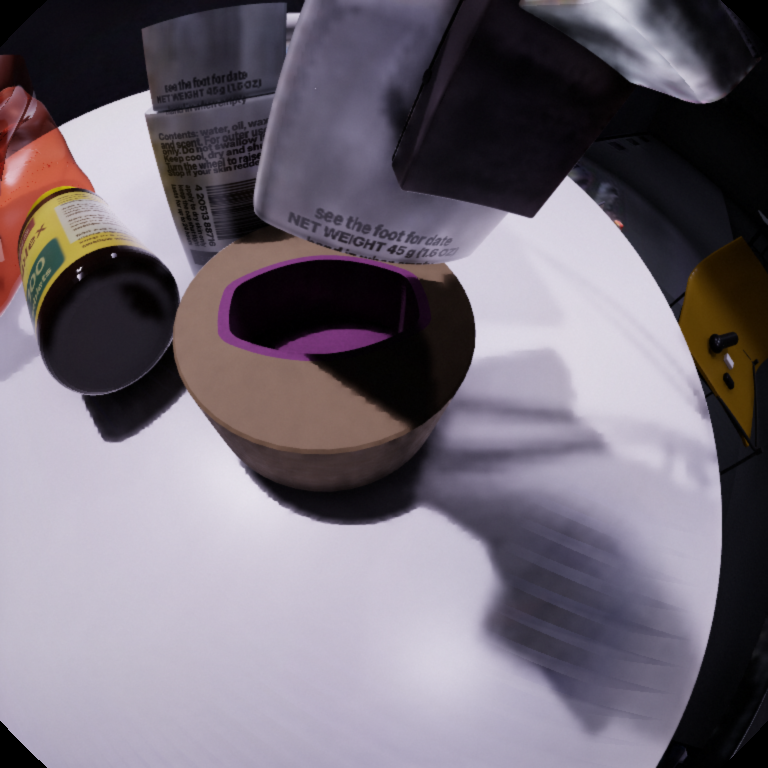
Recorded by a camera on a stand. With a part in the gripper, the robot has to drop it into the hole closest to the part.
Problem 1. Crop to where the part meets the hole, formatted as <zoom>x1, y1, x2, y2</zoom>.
<zoom>90, 0, 550, 460</zoom>
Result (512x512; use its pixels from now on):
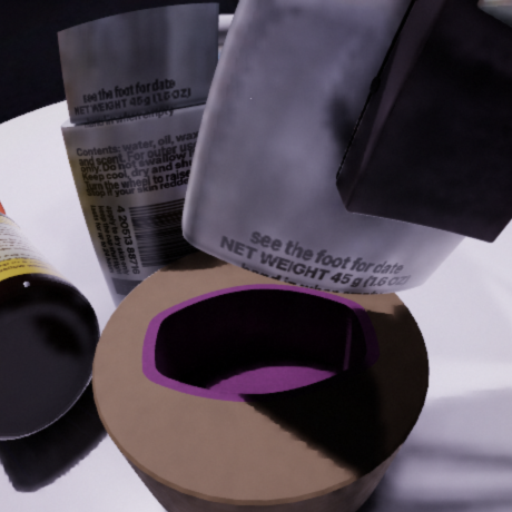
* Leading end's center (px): (314, 230)
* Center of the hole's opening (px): (259, 334)
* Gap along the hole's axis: 26.2 mm
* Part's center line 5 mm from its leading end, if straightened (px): (317, 206)
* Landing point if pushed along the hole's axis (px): (302, 329)
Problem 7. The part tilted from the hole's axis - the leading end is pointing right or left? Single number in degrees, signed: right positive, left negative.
-14
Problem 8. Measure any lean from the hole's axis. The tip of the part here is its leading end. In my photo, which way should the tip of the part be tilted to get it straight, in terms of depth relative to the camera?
Toward the camera
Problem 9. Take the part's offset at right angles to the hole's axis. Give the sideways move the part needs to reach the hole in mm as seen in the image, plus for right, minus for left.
-9.4 mm
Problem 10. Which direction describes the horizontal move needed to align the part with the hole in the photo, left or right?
Left
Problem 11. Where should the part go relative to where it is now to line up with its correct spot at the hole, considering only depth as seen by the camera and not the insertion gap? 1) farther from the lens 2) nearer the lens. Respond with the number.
2
